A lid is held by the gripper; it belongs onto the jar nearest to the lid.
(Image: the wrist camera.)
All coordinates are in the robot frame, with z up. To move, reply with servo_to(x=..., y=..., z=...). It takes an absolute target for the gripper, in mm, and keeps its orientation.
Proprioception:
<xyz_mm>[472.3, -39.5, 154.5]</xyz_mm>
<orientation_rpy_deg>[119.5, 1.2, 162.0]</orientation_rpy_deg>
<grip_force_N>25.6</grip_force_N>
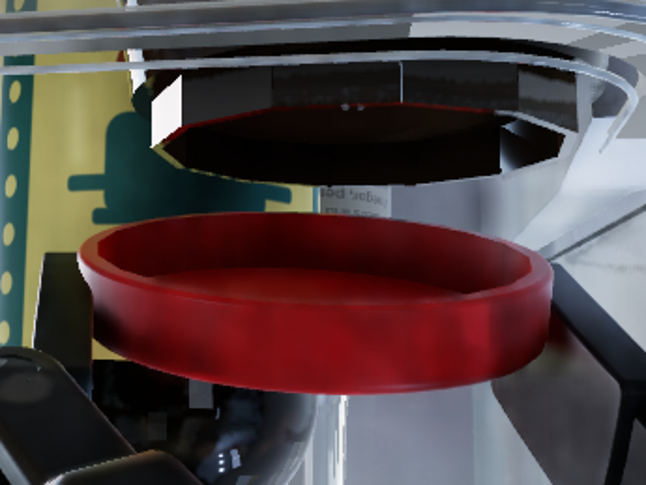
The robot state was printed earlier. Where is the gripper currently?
[472.3, -39.5, 154.5]
